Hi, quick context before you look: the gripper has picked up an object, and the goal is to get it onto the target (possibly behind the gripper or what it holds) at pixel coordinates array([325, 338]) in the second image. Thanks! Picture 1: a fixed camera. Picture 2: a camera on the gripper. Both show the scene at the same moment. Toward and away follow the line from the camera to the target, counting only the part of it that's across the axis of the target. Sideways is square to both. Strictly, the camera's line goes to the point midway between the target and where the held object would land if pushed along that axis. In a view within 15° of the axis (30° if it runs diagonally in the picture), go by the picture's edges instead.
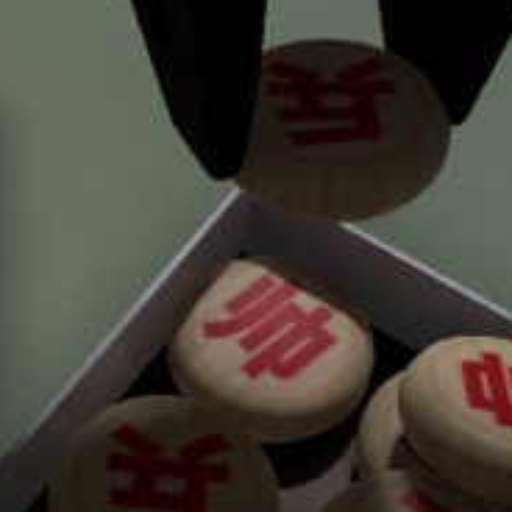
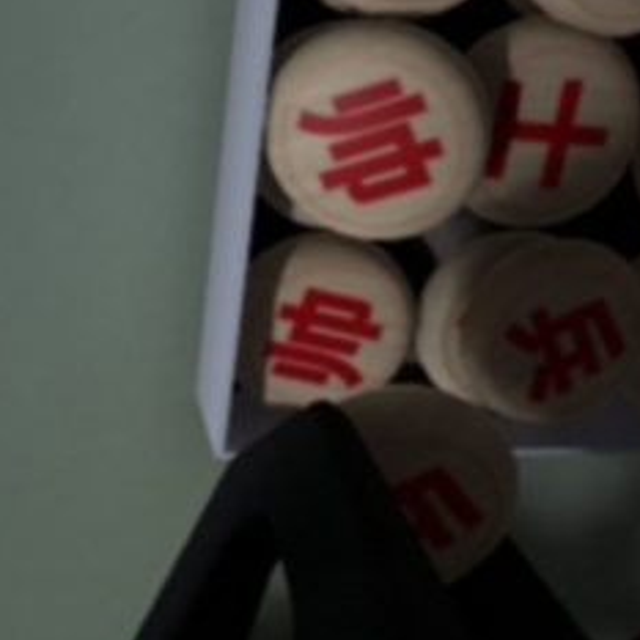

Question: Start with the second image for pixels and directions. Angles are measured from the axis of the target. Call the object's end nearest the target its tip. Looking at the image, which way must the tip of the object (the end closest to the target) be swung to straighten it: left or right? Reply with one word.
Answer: left

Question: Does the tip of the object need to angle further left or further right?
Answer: Further left

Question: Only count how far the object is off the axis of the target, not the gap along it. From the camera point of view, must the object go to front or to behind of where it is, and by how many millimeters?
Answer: To behind, 2.5 mm

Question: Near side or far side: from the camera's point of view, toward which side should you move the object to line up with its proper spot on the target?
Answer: Far side

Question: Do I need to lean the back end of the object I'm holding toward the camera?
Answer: Yes.

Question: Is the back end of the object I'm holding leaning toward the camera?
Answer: No.
